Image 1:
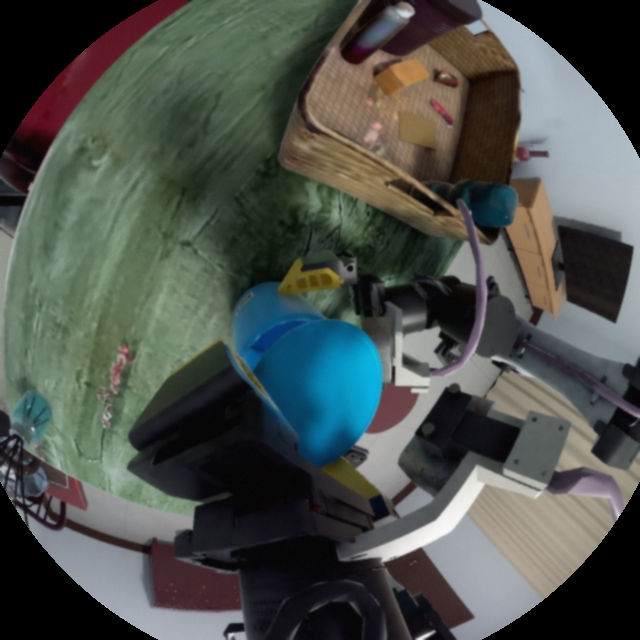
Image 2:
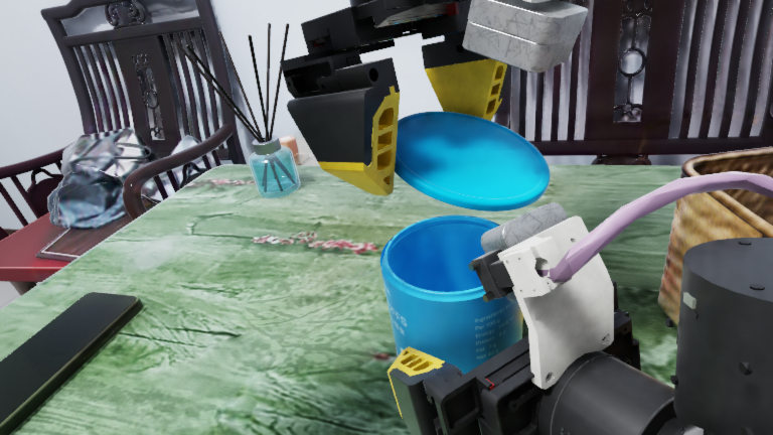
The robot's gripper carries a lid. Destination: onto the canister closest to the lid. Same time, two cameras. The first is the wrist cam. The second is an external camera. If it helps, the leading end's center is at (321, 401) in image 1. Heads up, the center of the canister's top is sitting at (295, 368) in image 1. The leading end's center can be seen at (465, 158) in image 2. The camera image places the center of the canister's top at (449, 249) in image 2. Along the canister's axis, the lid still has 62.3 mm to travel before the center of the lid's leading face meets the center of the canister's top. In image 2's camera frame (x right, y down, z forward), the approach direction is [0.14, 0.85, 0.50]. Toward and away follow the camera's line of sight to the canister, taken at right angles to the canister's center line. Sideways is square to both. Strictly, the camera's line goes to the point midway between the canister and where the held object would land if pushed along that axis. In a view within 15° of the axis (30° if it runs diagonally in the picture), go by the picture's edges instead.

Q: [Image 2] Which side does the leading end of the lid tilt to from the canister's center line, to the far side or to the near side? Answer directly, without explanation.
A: Far side
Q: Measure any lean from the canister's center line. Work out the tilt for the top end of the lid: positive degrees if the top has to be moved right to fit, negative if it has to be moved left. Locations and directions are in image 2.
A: -17°
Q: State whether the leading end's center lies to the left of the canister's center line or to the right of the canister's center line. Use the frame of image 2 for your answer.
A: Right
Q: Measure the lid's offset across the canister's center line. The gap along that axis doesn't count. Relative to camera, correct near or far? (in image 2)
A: Near
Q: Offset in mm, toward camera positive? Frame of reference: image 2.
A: -7 mm
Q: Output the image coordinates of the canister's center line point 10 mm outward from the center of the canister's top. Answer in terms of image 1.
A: (298, 374)
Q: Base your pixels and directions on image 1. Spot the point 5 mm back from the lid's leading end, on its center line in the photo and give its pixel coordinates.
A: (326, 404)
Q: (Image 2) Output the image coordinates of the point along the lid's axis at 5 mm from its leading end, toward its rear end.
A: (467, 151)
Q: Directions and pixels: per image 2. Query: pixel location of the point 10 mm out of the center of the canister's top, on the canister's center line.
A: (448, 236)
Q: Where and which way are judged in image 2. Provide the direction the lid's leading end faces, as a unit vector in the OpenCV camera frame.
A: [-0.15, 0.75, 0.64]
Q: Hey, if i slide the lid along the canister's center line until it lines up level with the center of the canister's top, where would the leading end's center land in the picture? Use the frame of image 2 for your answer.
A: (469, 242)
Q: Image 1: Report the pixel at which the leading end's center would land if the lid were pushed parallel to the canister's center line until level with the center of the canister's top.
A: (294, 352)
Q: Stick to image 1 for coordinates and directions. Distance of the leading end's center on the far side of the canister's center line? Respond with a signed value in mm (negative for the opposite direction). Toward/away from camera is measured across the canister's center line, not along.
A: -14
